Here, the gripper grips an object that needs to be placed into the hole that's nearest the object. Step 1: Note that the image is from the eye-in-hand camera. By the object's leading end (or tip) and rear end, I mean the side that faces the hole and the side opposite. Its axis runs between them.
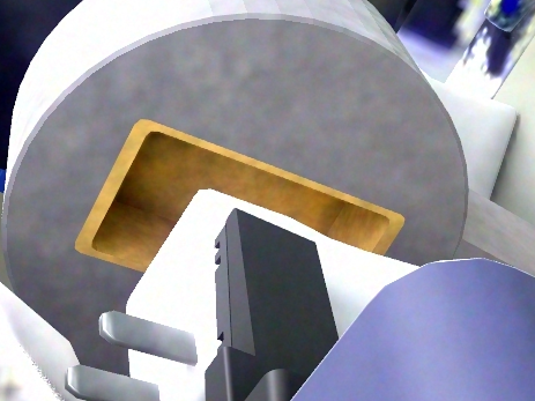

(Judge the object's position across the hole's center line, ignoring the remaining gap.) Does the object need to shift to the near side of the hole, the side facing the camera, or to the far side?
far
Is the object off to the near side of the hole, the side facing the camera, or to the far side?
near
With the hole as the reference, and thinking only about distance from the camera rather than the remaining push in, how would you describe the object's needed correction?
Further from the camera
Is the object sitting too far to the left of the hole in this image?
No
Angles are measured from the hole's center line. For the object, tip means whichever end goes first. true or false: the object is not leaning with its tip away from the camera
true
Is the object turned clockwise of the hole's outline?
Yes.
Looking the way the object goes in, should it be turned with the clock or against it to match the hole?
Against it
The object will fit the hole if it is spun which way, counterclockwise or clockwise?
counterclockwise
